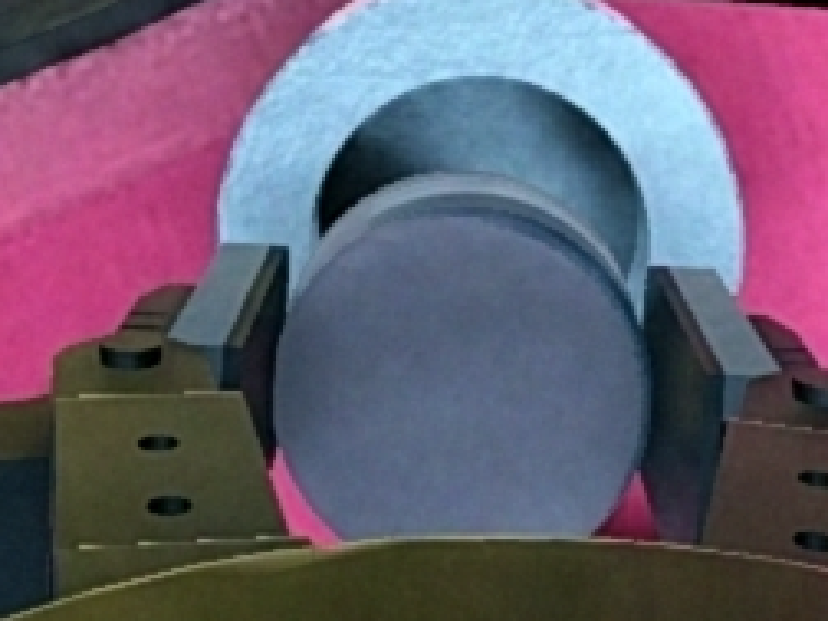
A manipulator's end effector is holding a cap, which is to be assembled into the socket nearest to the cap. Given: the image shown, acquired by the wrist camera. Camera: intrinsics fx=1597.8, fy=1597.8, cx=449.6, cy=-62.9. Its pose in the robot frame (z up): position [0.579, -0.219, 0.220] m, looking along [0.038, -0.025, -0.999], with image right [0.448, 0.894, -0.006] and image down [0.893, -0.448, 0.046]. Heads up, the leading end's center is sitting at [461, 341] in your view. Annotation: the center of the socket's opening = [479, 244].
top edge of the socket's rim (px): [479, 75]
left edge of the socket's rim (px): [309, 244]
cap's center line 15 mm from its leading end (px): [462, 385]
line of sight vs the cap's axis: 17 degrees
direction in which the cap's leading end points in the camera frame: [0.00, -0.05, 1.00]
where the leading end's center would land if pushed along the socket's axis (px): [461, 313]
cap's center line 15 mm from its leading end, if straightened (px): [461, 385]
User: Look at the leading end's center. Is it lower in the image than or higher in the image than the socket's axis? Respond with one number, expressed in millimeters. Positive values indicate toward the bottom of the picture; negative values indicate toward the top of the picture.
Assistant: 8.4
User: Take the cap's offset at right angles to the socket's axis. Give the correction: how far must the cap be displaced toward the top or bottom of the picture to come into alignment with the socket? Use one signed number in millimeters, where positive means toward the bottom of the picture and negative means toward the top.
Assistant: -8.4 mm
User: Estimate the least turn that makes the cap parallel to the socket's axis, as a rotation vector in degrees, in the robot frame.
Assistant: [0, 0, 0]
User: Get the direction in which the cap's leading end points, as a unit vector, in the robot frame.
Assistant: [0.00, 0.00, -1.00]
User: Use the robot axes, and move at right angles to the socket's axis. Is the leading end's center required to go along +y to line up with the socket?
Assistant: yes
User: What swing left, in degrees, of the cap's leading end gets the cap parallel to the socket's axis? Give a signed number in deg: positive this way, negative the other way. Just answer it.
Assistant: 0
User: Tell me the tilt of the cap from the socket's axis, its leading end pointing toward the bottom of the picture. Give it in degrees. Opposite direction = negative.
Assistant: 0
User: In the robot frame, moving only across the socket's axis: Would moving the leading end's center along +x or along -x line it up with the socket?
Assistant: -x
